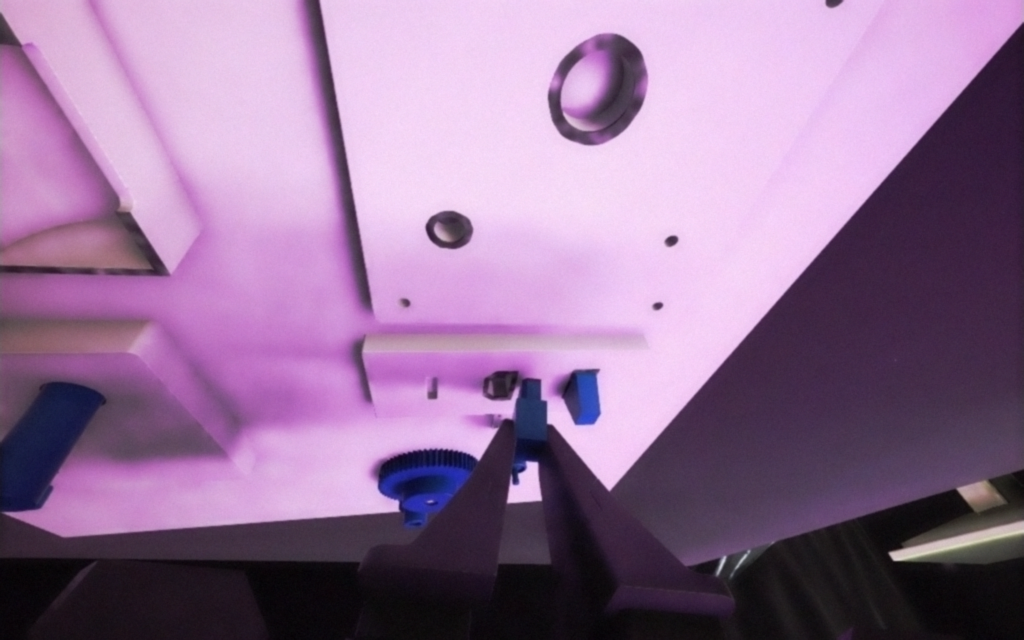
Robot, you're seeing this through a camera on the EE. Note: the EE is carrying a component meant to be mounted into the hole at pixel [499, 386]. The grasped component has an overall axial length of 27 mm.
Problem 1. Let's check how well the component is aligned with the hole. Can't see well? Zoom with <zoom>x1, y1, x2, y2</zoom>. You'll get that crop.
<zoom>420, 350, 560, 490</zoom>
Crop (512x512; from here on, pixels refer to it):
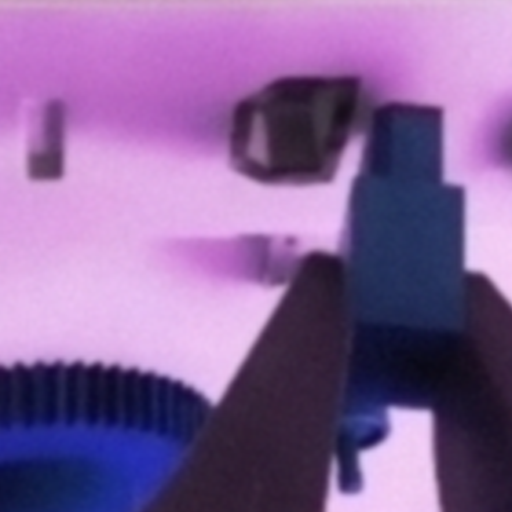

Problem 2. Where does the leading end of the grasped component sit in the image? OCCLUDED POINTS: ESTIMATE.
[398, 141]

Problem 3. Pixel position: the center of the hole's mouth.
[290, 133]

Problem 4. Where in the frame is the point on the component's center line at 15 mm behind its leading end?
[394, 262]

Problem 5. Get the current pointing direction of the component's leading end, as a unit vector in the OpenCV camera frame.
[0.06, -0.76, 0.65]

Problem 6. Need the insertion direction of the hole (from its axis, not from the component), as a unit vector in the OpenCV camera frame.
[-0.12, -0.74, 0.66]

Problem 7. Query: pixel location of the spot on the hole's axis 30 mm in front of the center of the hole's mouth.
[316, 375]

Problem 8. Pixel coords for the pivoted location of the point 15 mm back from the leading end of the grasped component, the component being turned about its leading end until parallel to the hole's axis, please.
[418, 260]

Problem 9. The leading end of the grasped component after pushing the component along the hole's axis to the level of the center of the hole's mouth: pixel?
[391, 100]

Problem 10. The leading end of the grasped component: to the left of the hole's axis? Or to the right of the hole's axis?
Right

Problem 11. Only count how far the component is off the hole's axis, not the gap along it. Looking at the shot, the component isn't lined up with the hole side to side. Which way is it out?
Right

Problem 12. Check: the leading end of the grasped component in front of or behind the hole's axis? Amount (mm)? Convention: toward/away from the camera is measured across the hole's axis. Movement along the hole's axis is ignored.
4.1 mm in front

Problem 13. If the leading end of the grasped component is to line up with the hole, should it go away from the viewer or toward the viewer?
Away

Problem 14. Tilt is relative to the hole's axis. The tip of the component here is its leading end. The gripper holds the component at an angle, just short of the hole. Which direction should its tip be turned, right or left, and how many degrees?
Left, 10 degrees

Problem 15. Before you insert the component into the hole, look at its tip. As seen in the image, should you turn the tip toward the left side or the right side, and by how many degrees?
The left side, 10 degrees
